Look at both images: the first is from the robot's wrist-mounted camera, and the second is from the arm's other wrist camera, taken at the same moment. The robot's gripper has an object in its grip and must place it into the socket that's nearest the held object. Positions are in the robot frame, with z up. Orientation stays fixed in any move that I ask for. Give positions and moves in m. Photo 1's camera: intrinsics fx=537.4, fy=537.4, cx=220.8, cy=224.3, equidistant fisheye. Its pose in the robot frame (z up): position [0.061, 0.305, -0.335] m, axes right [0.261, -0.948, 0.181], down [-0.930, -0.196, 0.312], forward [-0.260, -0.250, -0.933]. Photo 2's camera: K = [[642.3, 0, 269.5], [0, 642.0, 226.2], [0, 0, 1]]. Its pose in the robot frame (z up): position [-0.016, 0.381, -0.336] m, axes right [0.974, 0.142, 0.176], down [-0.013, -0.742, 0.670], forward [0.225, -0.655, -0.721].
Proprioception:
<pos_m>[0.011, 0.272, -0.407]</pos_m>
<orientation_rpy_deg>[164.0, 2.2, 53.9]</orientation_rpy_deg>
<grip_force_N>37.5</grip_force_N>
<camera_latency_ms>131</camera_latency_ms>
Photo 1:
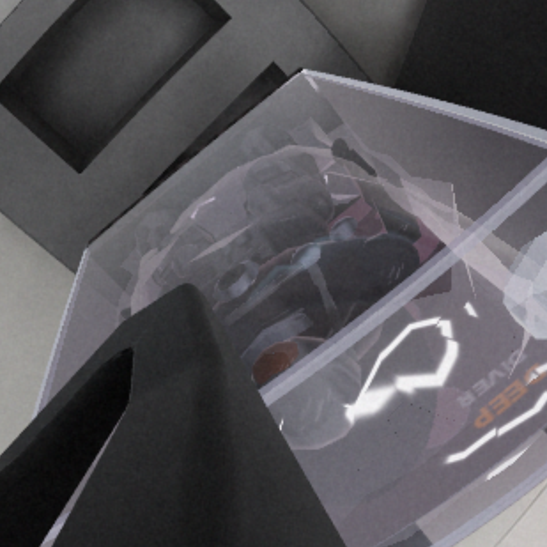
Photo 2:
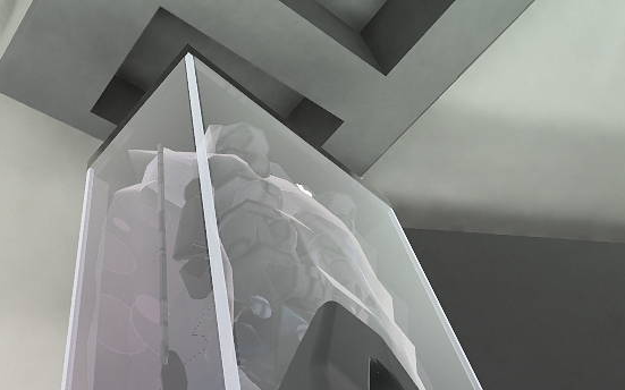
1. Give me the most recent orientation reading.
[164.0, 2.2, 53.9]

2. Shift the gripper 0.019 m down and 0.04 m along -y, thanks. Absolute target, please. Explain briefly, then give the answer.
Now at [0.011, 0.272, -0.407]
Move by [0.000, -0.040, -0.019]
x: 0.011 + 0.000 = 0.011
y: 0.272 - 0.040 = 0.232
z: -0.407 - 0.019 = -0.426
Final answer: [0.011, 0.232, -0.426]
